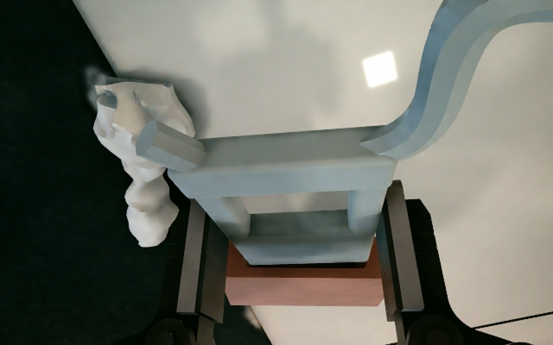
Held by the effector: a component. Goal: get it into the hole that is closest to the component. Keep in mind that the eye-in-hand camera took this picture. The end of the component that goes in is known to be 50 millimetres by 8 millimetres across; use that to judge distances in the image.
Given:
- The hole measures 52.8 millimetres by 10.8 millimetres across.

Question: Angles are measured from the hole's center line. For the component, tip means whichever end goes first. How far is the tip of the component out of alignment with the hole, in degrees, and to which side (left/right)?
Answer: 6 degrees, right
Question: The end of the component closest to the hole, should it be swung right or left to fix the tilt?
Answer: It should be swung left.
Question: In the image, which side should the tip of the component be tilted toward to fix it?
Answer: Left
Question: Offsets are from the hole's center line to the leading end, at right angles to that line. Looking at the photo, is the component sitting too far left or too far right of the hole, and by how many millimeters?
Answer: Too far right, 1 mm
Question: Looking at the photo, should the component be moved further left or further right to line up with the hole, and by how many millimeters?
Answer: Further left, 1 mm
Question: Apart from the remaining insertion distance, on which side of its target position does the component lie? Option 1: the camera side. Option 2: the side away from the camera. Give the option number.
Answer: 1
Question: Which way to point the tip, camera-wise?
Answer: Toward the camera.
